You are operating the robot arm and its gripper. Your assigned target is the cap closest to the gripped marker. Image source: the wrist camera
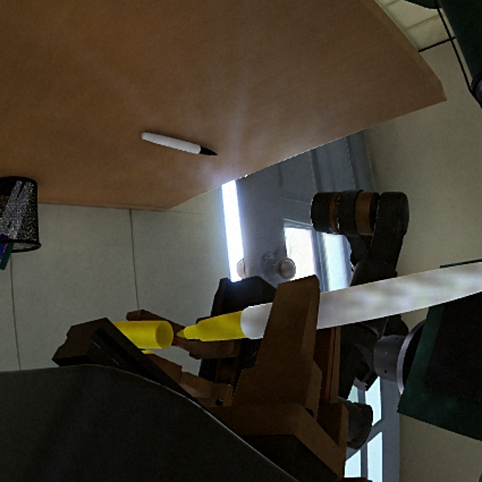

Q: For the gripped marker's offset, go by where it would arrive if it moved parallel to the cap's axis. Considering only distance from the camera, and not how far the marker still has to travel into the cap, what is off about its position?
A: It is too close to the camera

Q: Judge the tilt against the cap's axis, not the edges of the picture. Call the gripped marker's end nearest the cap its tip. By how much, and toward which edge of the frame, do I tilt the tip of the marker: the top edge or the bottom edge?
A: 6° toward the top edge

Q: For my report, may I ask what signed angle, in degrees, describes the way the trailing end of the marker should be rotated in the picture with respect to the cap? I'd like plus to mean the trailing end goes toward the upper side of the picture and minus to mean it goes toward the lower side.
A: -6°

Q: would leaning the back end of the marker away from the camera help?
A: yes

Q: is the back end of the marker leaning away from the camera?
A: no
